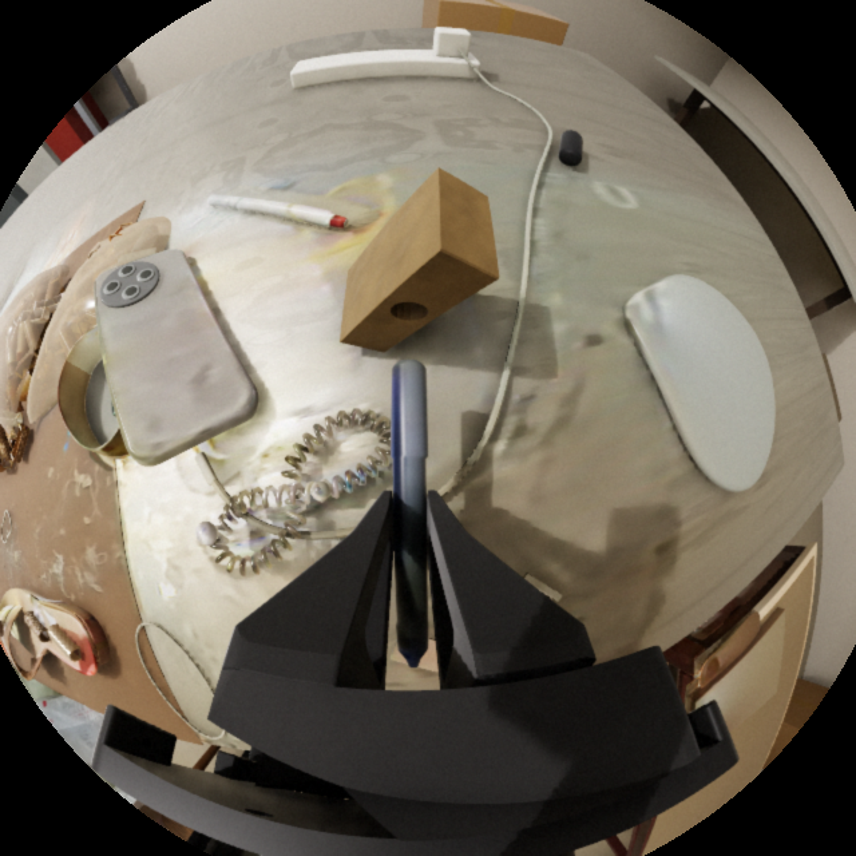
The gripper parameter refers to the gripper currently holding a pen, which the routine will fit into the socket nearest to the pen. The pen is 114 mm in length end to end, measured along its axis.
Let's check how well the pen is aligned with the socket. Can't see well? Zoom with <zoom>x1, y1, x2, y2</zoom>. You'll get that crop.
<zoom>290, 240, 570, 520</zoom>
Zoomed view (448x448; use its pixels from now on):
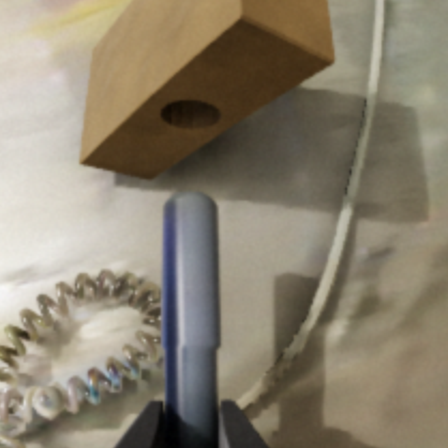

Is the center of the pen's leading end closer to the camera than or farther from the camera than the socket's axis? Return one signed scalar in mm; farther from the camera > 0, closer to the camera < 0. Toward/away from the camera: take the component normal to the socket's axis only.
-2.4

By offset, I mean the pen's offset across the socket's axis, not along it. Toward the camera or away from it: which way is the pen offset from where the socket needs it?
Toward

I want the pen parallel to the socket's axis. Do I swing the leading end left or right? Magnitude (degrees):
right, 1°

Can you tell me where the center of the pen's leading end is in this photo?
(190, 198)

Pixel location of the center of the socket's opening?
(190, 115)

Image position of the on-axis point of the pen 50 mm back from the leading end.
(191, 417)

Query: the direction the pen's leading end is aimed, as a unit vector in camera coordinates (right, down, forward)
[-0.01, -0.98, 0.17]

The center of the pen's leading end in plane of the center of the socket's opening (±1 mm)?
no

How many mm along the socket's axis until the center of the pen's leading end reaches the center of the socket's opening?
23.8 mm

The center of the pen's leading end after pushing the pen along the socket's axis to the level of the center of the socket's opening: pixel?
(193, 110)

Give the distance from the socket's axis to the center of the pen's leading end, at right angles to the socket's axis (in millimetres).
2.4 mm
